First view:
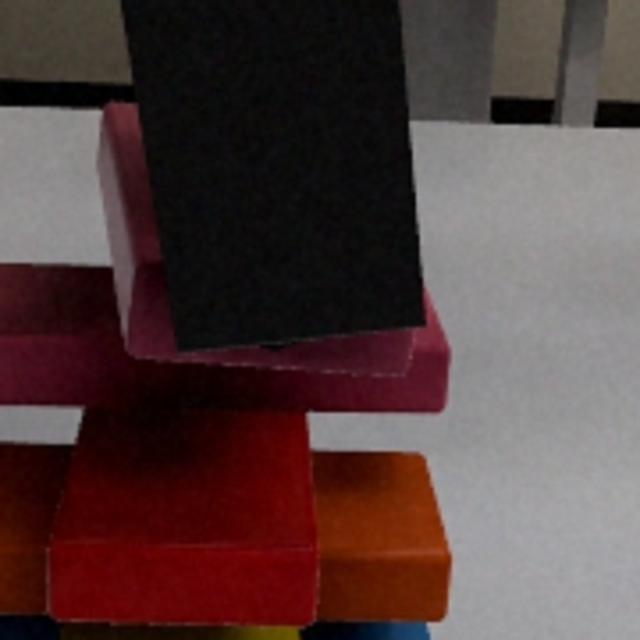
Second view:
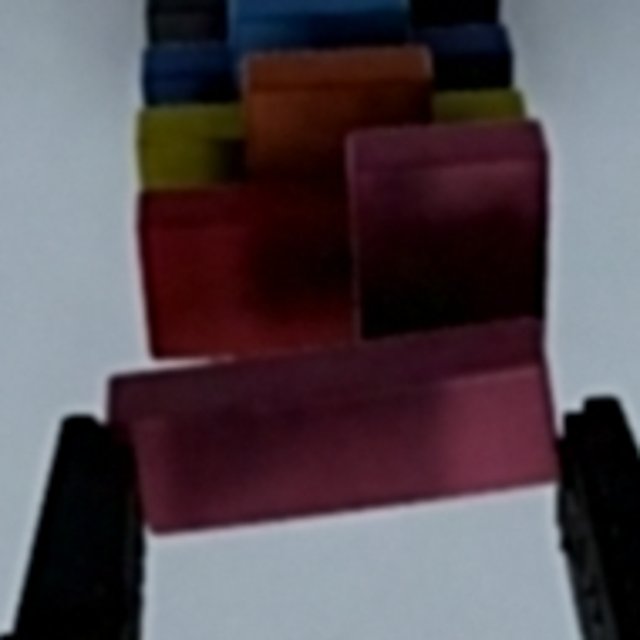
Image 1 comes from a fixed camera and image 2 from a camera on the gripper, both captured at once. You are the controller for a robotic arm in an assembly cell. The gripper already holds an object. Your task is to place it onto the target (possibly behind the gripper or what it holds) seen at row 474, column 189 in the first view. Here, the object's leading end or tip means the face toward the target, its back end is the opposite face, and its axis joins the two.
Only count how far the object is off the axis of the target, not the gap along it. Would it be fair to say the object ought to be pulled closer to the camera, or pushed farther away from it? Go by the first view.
pulled
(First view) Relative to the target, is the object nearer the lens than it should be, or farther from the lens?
Farther
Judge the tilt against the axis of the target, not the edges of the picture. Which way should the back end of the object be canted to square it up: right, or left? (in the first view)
It should be canted left.
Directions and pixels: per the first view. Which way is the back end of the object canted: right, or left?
It's canted right.
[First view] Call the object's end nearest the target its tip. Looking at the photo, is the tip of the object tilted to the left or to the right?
To the left.
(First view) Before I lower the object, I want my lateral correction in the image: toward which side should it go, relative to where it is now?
The left.
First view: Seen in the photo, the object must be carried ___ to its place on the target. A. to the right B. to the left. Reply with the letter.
B
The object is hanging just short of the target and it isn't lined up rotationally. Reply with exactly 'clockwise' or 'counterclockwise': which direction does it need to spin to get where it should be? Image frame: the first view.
clockwise
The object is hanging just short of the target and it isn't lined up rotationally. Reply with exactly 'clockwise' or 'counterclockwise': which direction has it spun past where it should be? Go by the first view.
counterclockwise
